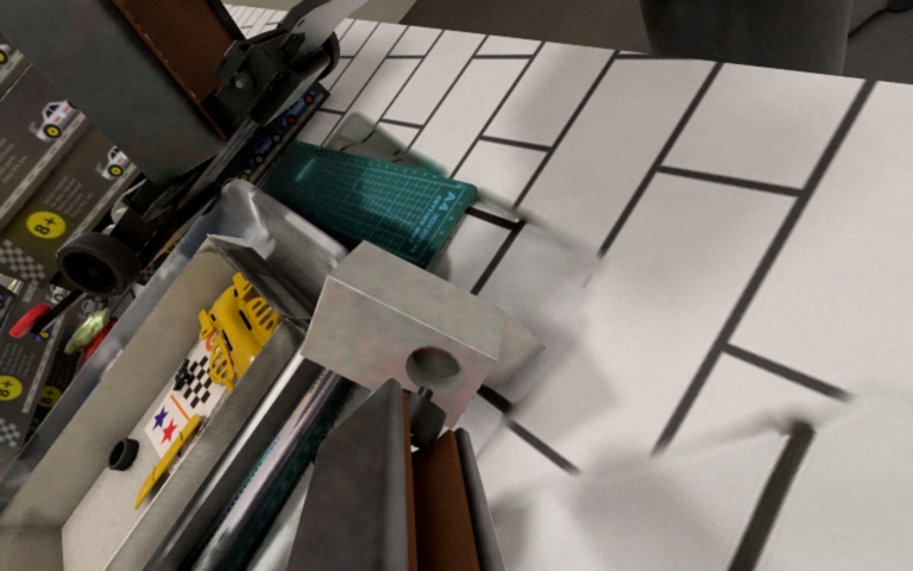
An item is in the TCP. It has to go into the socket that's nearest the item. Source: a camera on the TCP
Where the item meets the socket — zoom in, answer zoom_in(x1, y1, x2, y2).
zoom_in(340, 260, 540, 460)
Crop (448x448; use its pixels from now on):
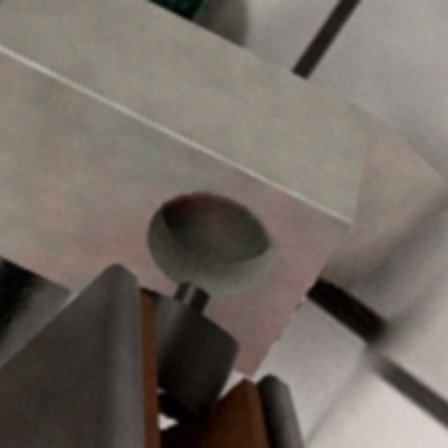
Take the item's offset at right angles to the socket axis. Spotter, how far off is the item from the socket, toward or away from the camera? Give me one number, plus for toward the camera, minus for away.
+8.0 mm
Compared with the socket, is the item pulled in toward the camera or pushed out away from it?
Pulled in
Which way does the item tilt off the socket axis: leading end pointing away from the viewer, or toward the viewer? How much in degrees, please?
Toward, 34°
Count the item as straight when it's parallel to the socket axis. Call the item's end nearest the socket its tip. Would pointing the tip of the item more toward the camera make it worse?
Yes
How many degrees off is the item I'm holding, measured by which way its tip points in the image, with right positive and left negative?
7°
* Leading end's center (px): [195, 290]
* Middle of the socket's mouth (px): [209, 246]
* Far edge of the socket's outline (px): [191, 292]
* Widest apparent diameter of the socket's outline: 128 px
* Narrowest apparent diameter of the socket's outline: 101 px
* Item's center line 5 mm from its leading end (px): [175, 328]
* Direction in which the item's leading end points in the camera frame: [0.43, -0.77, 0.47]
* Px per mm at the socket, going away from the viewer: 5.8
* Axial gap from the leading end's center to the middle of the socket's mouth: 18.5 mm
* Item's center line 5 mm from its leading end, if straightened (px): [185, 318]
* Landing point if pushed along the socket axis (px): [227, 202]
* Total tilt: 34°
